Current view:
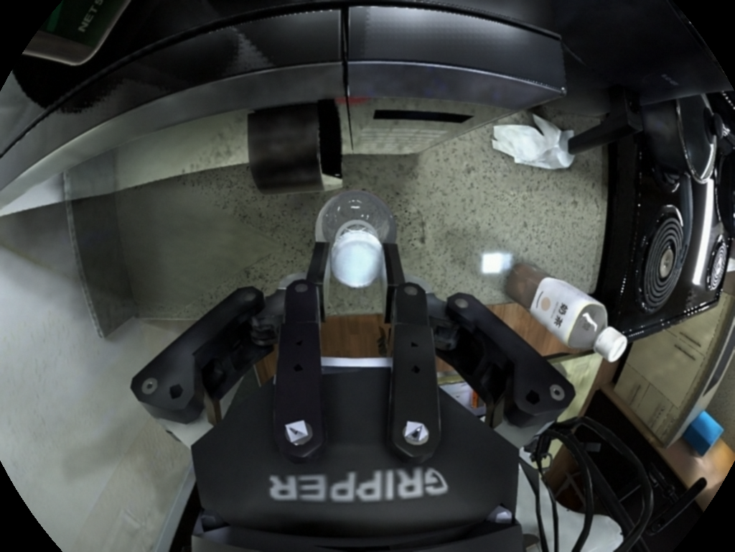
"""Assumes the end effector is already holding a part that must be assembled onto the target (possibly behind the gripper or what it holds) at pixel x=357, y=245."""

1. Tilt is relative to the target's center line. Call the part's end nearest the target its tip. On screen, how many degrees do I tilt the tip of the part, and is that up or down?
8°, down
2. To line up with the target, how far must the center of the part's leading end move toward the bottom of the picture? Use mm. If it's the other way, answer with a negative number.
-0.2
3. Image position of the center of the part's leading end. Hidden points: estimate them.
x=357, y=255
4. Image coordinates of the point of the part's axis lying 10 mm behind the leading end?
x=357, y=263
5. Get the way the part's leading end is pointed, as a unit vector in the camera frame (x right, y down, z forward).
[-0.03, -0.45, 0.89]
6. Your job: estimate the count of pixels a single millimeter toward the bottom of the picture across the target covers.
1.6
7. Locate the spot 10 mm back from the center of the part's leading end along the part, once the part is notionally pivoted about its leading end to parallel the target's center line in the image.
x=357, y=260
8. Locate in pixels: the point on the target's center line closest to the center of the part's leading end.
x=357, y=255
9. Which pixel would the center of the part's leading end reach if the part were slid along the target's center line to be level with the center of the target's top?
x=357, y=245
